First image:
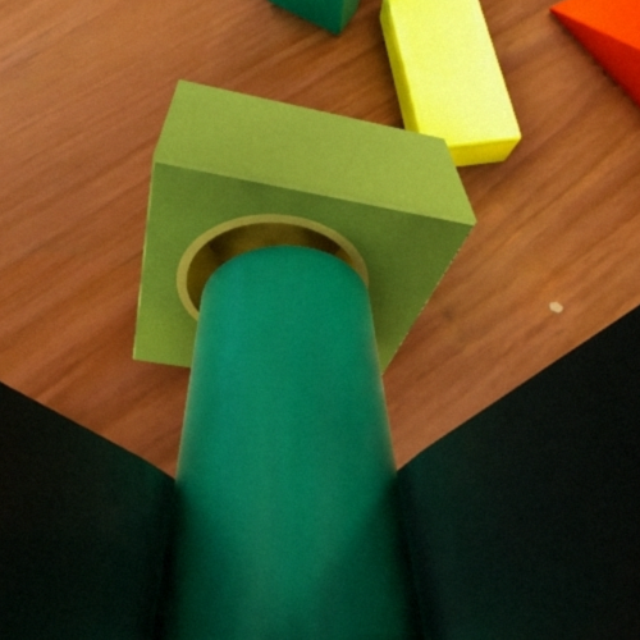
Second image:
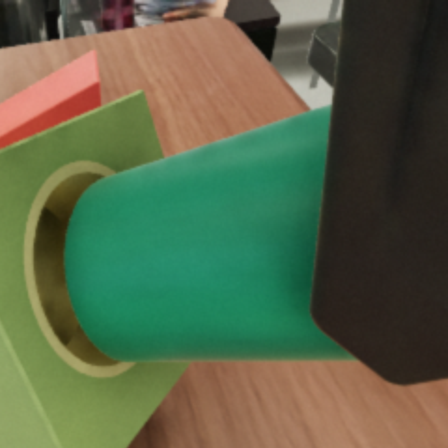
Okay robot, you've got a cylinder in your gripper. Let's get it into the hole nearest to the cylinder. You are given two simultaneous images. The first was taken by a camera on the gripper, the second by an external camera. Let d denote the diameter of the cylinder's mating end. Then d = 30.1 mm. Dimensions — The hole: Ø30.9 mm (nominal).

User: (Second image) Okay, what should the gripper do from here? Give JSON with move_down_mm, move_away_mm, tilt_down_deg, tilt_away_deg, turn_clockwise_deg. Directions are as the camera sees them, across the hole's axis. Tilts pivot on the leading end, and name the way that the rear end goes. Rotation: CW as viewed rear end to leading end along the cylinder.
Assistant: {"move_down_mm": -0.5, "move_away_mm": -3.1, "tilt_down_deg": 0, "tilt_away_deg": -1, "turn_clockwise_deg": 0}

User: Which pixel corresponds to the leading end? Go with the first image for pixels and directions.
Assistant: (285, 303)

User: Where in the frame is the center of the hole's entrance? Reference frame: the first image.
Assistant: (272, 288)

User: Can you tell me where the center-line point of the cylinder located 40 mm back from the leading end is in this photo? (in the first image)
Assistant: (285, 547)

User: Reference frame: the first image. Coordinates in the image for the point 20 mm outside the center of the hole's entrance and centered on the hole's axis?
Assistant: (269, 385)

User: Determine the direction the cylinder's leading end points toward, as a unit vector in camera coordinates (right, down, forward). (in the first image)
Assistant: [0.00, -0.67, 0.74]

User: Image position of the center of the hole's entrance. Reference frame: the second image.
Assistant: (104, 270)

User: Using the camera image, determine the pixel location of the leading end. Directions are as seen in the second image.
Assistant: (123, 270)

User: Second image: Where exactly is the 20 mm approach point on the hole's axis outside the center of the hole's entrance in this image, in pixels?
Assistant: (219, 253)

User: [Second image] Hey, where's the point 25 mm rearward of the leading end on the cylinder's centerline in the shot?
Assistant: (279, 249)

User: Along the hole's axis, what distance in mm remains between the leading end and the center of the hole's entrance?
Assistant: 1.6 mm

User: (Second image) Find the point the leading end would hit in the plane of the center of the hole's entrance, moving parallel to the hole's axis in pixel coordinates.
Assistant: (116, 271)

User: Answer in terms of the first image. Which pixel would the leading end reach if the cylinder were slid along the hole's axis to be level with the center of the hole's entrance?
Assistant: (285, 296)
